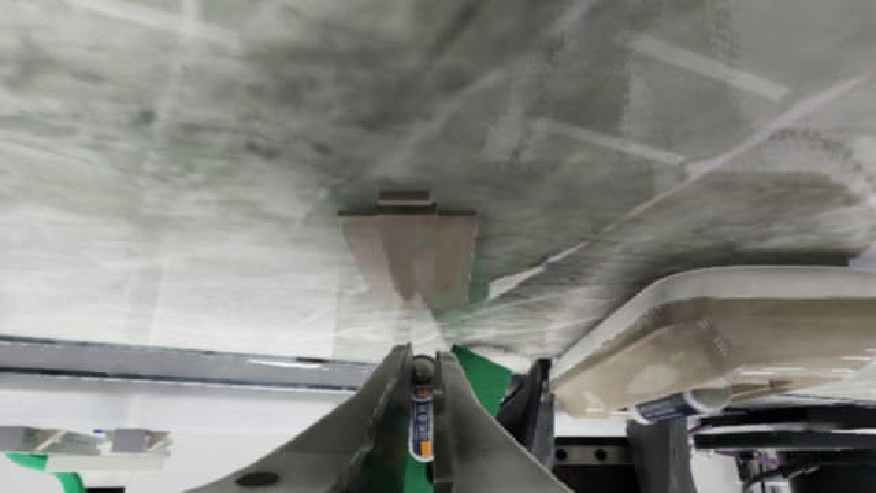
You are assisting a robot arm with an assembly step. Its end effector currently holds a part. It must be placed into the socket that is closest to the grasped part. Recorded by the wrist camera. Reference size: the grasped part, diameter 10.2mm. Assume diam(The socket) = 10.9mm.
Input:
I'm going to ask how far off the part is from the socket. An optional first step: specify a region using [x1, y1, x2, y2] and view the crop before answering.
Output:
[350, 353, 490, 493]
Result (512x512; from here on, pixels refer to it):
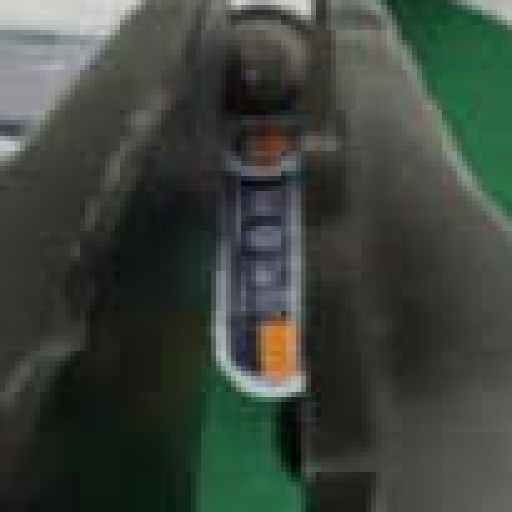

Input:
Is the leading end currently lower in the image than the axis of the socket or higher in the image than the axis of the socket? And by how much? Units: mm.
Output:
7.0 mm higher

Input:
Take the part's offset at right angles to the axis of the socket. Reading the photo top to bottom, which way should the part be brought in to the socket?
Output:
Toward the bottom

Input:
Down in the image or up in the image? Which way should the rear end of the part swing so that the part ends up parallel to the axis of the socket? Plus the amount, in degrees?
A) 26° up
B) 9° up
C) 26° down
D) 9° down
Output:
C

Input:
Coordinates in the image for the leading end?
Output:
(274, 343)

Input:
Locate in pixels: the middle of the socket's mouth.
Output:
(336, 429)

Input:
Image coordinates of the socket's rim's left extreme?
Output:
(274, 429)

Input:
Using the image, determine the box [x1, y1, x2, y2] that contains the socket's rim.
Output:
[274, 362, 398, 498]

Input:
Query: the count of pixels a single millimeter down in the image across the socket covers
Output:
12.4

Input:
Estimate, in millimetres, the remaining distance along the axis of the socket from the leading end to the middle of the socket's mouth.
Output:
Can't tell exactly when looking along the axis: about 0 to 9 mm. A side view would help.

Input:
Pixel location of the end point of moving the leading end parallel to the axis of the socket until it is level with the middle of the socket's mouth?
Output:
(274, 344)

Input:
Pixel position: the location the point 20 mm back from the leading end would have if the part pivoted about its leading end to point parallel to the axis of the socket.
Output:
(272, 336)
